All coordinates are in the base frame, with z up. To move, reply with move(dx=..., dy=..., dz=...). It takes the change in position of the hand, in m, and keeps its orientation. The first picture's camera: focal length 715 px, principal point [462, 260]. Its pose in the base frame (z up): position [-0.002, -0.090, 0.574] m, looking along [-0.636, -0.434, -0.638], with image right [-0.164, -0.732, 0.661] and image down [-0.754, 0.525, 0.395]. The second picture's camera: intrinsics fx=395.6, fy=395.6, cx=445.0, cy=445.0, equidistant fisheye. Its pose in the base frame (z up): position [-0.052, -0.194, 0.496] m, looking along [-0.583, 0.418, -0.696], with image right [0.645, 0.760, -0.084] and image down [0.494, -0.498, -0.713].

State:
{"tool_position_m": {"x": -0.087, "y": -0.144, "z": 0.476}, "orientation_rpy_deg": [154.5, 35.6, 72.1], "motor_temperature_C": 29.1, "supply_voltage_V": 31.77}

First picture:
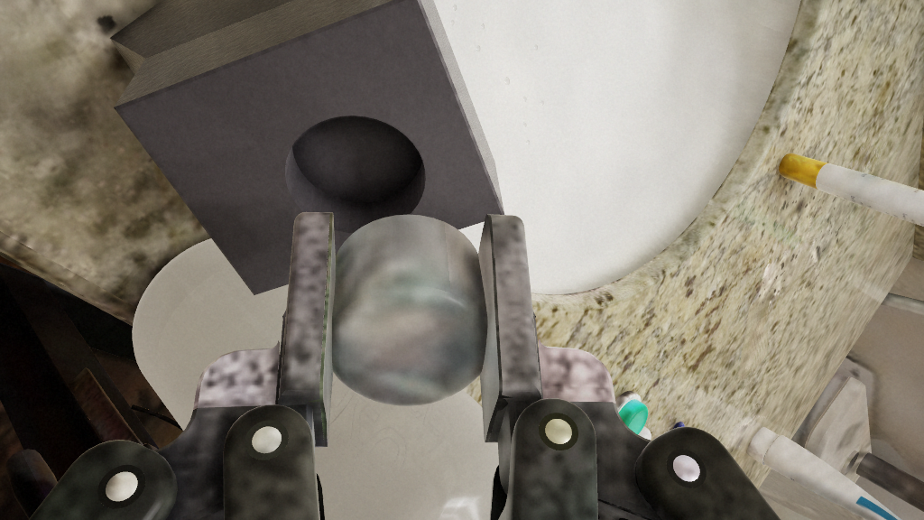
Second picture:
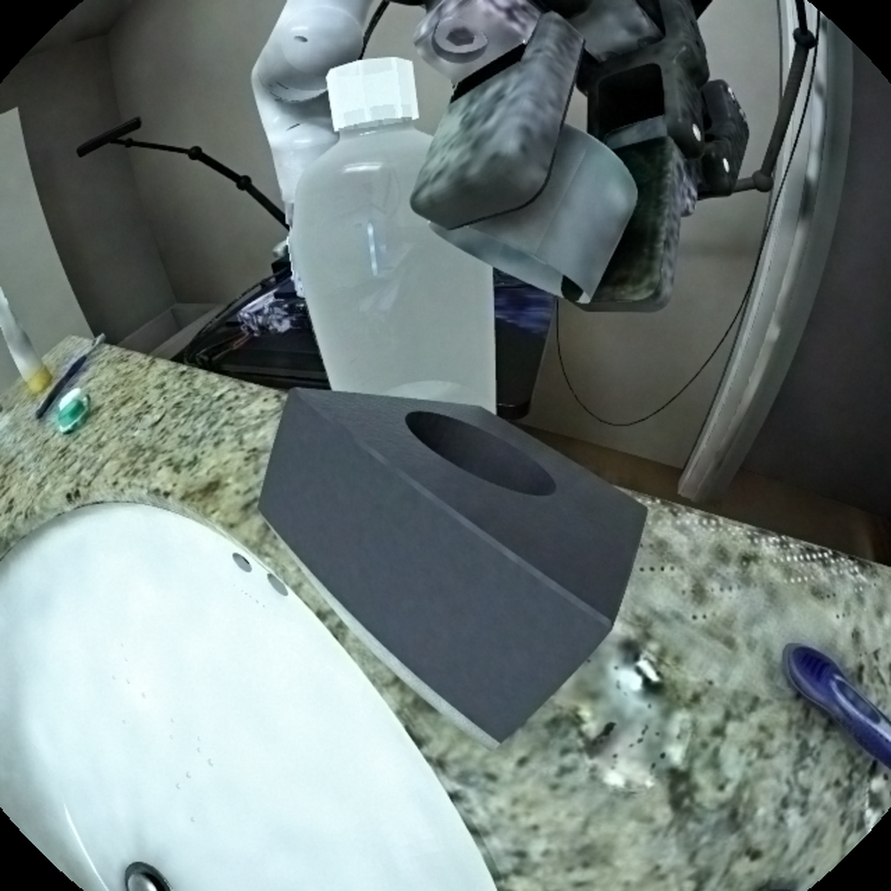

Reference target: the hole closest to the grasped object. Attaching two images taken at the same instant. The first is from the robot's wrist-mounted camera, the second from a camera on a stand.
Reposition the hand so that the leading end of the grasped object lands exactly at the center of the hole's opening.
move(dx=0.004, dy=-0.012, dz=-0.034)
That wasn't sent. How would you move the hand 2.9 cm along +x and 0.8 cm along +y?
move(dx=0.029, dy=0.008, dz=0.000)
